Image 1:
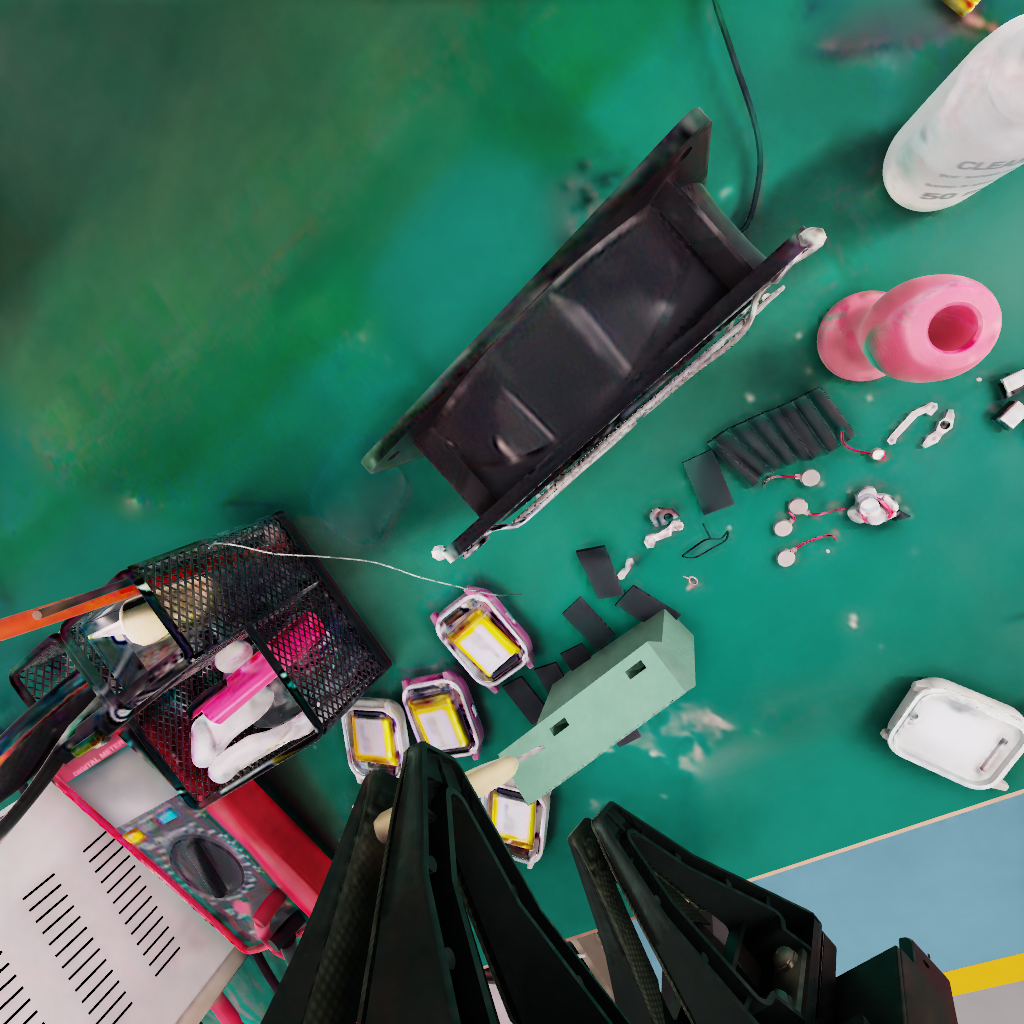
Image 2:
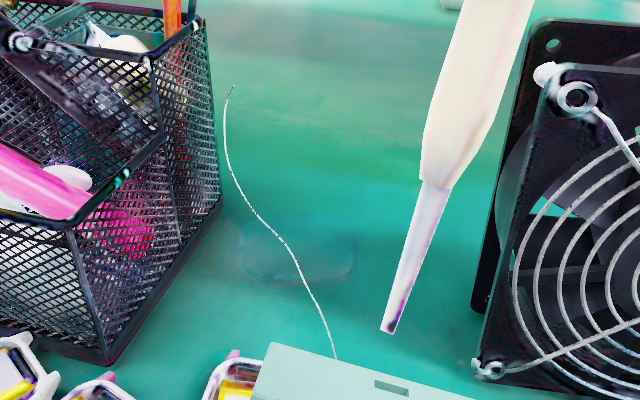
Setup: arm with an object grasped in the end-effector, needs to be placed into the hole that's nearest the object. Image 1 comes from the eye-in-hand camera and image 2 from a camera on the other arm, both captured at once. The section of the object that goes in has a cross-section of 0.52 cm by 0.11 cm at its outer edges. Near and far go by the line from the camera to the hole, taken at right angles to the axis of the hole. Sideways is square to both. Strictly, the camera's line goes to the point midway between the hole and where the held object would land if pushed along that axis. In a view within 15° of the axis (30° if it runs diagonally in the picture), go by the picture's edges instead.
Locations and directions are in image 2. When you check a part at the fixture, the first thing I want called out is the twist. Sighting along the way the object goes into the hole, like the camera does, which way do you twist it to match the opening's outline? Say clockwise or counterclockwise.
counterclockwise

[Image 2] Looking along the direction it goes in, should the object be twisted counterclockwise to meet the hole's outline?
Yes.

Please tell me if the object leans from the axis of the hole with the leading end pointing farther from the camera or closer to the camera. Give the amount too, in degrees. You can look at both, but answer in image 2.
1.3° farther

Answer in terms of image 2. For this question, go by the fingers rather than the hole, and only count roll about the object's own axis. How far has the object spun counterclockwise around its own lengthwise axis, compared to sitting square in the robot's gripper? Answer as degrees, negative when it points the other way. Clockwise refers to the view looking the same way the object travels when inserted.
-12.5

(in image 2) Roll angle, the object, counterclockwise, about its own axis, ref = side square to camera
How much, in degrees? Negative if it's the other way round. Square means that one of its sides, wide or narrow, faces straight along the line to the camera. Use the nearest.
-7.1

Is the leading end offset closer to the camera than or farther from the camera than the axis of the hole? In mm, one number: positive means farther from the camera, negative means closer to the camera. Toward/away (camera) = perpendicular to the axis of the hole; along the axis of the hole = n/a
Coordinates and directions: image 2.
-4

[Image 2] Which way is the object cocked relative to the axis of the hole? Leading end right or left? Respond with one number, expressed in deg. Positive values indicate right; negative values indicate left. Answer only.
-1.0
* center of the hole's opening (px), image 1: (559, 727)
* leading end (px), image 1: (541, 747)
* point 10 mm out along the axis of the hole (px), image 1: (550, 730)
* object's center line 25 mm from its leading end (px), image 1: (516, 760)
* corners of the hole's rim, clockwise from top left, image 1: (549, 728), (564, 717), (569, 725), (554, 736)
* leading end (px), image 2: (386, 331)
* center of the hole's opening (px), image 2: (391, 388)
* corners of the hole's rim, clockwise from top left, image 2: (374, 379), (408, 389), (409, 397), (374, 387)
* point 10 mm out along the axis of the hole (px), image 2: (405, 345)
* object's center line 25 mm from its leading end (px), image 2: (427, 212)
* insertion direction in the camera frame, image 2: [-0.26, 0.94, 0.24]
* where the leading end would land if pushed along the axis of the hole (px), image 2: (368, 389)
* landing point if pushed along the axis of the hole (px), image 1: (553, 741)
